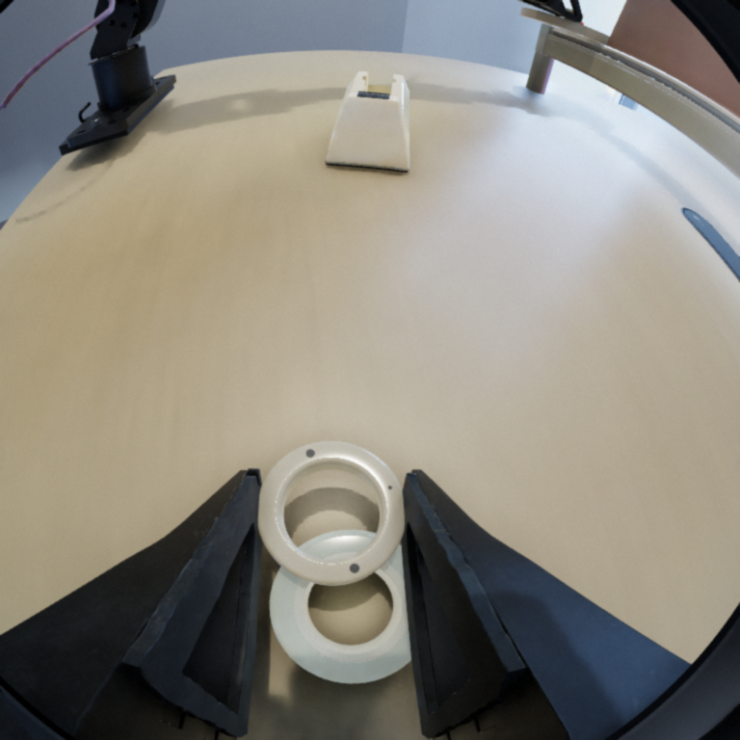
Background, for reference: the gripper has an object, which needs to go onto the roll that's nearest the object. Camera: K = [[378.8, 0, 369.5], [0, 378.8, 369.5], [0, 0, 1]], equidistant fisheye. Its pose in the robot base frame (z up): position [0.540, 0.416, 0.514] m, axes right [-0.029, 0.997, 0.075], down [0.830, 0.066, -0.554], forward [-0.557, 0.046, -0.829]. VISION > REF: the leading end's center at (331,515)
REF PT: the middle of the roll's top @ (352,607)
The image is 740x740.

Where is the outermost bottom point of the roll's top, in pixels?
(352,684)
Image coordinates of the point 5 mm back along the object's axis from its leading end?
(331,511)
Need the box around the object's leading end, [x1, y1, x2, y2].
[261, 450, 401, 585]
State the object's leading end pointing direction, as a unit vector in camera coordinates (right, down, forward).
[-0.07, 0.56, 0.82]
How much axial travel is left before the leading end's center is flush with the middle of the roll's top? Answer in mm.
Unclear from nearly end-on: roughly 0 to 8 mm. A side view would settle it.
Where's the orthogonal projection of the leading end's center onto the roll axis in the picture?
(352,607)
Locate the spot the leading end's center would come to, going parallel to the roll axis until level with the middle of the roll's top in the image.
(331,516)
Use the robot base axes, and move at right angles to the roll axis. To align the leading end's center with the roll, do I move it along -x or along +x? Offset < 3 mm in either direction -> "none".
+x
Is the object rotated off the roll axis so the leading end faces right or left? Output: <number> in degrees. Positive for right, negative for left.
0
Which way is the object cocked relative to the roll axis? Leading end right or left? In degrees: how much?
0°
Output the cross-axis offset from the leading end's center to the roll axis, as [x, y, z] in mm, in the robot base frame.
[25.1, 6.7, 0.0]
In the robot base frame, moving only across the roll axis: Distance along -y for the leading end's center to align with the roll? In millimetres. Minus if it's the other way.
-6.7
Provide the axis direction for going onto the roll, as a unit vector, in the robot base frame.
[0.00, 0.00, -1.00]
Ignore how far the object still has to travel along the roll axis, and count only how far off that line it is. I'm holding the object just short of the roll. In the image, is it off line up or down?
up
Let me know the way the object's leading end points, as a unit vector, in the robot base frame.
[0.01, 0.00, -1.00]
